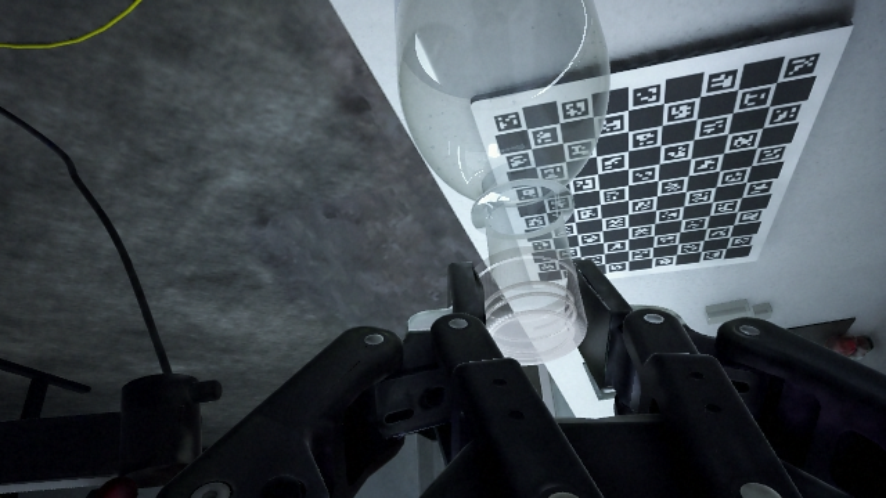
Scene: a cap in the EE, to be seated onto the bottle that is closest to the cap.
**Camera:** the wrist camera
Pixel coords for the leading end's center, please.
(522, 281)

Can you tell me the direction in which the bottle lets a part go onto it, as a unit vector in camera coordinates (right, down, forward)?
[-0.06, -0.87, 0.49]

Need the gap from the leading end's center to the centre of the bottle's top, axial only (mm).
19.9 mm

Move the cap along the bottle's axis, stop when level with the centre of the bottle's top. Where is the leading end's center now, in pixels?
(513, 222)

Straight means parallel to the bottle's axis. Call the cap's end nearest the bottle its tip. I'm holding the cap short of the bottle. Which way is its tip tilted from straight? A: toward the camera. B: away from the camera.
B

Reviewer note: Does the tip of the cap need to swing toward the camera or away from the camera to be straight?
The tip needs to swing 11° toward the camera.
